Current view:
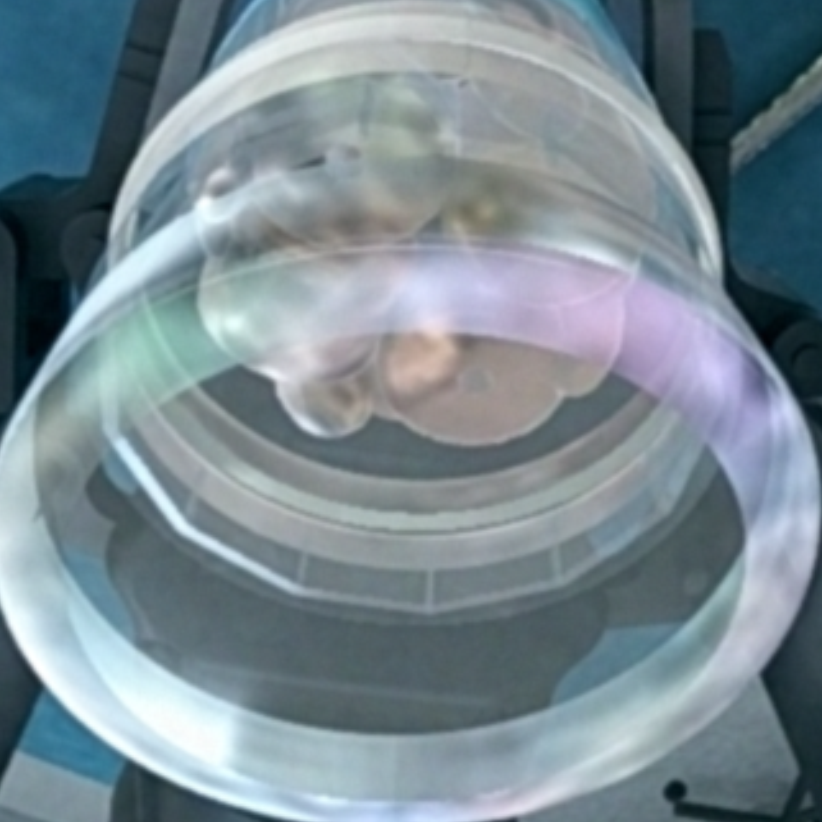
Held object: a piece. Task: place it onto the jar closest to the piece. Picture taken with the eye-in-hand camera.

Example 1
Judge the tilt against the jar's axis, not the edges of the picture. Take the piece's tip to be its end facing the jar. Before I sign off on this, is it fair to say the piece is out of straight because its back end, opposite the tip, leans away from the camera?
No
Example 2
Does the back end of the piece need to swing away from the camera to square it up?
Yes
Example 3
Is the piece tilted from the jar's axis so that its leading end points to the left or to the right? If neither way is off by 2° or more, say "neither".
Left
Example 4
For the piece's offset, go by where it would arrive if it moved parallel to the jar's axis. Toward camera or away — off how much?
3.4 mm away from the camera.
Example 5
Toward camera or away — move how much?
3.4 mm toward the camera.
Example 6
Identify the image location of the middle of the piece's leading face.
[404, 519]
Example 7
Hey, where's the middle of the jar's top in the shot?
[412, 425]
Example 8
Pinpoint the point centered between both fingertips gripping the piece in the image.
[405, 545]
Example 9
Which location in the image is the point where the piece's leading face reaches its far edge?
[385, 735]
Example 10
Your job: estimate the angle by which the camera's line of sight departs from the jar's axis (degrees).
43°
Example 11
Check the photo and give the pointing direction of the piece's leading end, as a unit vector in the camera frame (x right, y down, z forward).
[0.06, -0.41, 0.91]
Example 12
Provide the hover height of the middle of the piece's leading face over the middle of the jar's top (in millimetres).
6.6 mm
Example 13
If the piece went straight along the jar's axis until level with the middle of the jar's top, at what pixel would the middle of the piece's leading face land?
[410, 457]
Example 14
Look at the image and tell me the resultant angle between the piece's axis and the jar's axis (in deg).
8°
